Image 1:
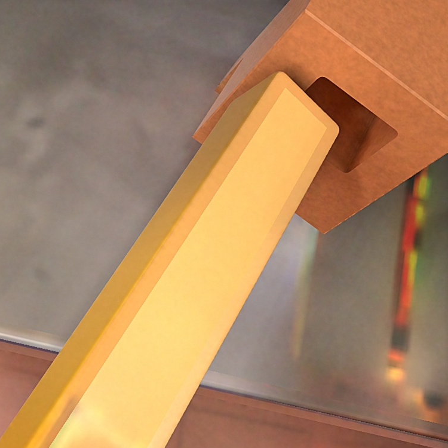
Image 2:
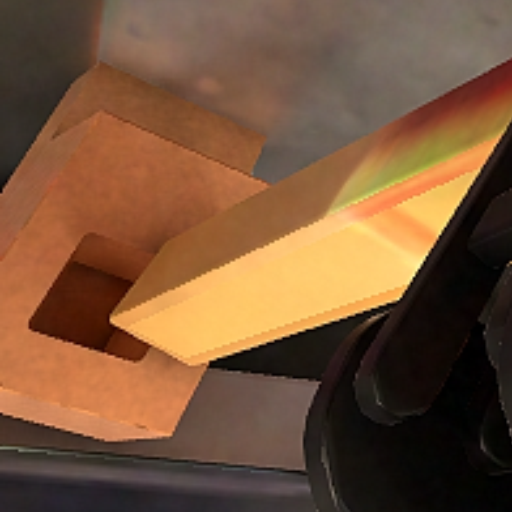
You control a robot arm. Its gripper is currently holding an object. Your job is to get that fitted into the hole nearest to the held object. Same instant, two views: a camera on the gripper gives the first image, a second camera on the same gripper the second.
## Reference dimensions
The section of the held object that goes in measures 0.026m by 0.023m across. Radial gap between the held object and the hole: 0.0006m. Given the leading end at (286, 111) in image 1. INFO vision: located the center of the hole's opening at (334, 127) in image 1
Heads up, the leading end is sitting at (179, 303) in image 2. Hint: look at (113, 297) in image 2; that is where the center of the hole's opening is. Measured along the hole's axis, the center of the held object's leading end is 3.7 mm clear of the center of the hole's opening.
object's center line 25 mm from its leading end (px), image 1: (247, 174)
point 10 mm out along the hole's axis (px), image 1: (322, 150)
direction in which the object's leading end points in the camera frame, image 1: [0.53, -0.77, 0.37]
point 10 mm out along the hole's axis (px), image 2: (128, 292)
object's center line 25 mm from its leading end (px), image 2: (226, 283)
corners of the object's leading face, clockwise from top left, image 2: (167, 239), (247, 286), (192, 368), (103, 322)
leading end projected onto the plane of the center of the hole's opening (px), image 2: (174, 304)
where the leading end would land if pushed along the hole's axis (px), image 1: (290, 103)
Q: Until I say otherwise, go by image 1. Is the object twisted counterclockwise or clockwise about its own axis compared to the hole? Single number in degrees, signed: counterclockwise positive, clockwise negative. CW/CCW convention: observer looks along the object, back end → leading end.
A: -9
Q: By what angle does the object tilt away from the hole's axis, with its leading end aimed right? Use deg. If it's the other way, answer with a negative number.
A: +1
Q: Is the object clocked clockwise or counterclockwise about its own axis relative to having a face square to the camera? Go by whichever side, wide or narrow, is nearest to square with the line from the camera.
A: clockwise
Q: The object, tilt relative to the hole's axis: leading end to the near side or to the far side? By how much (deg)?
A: 5° to the near side
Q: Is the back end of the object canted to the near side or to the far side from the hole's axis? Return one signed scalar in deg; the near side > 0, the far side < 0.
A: -5
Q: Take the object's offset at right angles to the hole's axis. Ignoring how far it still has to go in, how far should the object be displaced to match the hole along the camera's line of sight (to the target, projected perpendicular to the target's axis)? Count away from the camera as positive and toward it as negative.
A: +1 mm
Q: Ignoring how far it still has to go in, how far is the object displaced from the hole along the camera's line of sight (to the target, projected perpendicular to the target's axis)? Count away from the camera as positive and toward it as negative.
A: -1 mm
